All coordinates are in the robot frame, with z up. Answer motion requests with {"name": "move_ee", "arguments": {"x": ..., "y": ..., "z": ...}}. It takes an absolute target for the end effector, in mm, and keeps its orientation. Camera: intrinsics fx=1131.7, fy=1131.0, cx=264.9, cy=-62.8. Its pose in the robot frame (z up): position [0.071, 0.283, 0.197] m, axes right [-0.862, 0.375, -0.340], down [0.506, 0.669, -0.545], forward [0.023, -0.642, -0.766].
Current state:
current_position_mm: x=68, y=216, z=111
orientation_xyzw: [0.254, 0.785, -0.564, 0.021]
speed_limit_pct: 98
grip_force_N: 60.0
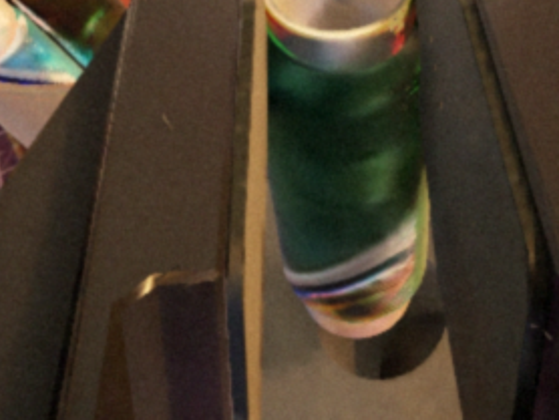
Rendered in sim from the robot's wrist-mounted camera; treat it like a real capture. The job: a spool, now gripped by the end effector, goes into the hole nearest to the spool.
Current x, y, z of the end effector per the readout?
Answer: x=68, y=216, z=111

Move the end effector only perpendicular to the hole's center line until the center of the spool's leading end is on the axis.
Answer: {"name": "move_ee", "arguments": {"x": 68, "y": 214, "z": 111}}
